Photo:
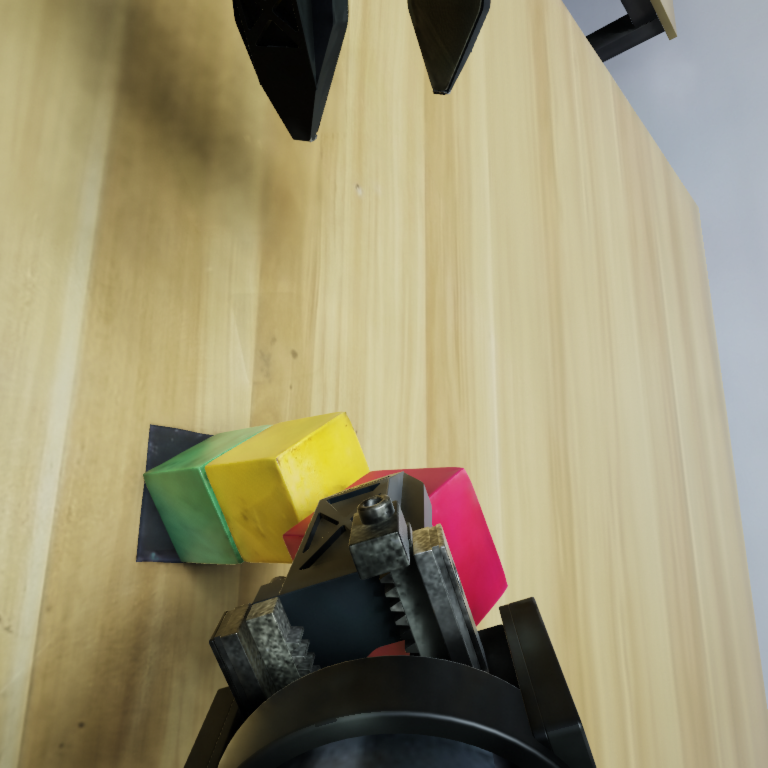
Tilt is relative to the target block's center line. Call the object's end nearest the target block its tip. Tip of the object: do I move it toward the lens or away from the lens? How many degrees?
Toward the lens, 5°

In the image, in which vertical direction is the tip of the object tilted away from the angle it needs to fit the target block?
Up

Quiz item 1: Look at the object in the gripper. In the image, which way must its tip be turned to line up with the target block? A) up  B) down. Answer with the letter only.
B

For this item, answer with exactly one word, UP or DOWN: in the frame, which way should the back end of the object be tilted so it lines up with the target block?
UP

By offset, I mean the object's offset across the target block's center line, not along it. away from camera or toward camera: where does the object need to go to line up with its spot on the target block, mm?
away from camera, 5.6 mm

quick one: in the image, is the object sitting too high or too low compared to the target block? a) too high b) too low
b
